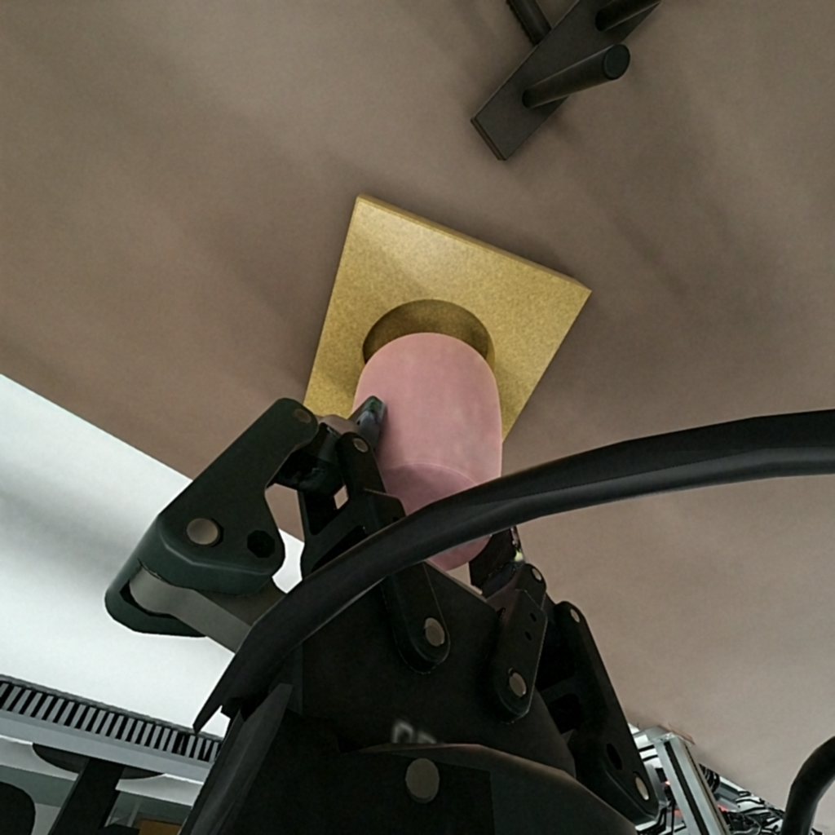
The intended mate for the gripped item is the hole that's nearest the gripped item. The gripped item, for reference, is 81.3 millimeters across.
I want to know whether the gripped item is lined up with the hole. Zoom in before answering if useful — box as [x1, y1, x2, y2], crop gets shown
[180, 240, 600, 660]
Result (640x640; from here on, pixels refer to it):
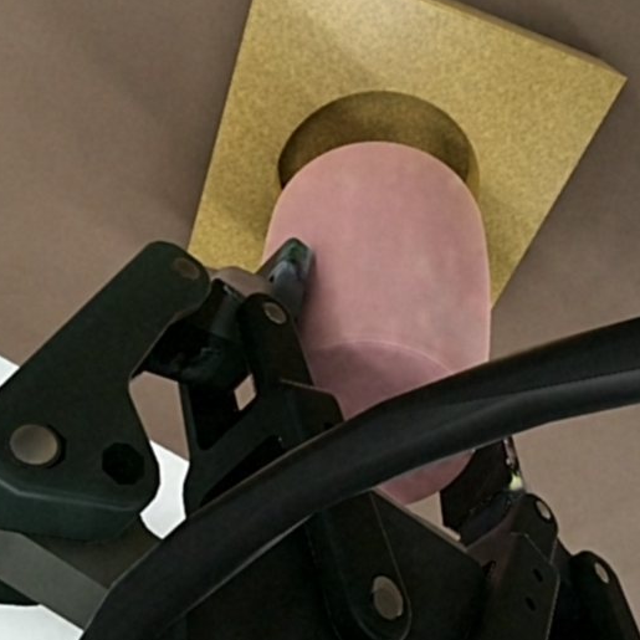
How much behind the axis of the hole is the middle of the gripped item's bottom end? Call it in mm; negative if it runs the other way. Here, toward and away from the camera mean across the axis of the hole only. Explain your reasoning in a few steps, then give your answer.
Leading end at (376, 245), hole at (377, 193)
Gap along the axis ≈ 23.5 mm
Pushed straight in, it lands at (372, 216)
Its miss has a component of 22.5 px away from the viewer
Scale that way ≈ 2.19 px/mm
Offset = 22.5 / 2.19 = 10.3 mm
So: 10.3
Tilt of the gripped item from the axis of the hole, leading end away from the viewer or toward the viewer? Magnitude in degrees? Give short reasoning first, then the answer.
If it were straight, the gripped item would be seen about 31° from end-on
It's seen about 25° from end-on
Its tail end leans 31 - 25 = 6° toward the viewer, so its leading end points away from the viewer
So: Away, 6 degrees
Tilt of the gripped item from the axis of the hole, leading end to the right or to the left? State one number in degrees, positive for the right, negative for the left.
4
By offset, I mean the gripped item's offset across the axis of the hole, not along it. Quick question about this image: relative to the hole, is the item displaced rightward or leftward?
It's displaced leftward.
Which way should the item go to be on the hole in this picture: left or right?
right
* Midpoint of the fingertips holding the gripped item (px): (378, 326)
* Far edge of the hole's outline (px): (387, 278)
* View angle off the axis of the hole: 26 degrees
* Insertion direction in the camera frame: [-0.04, -0.54, 0.84]
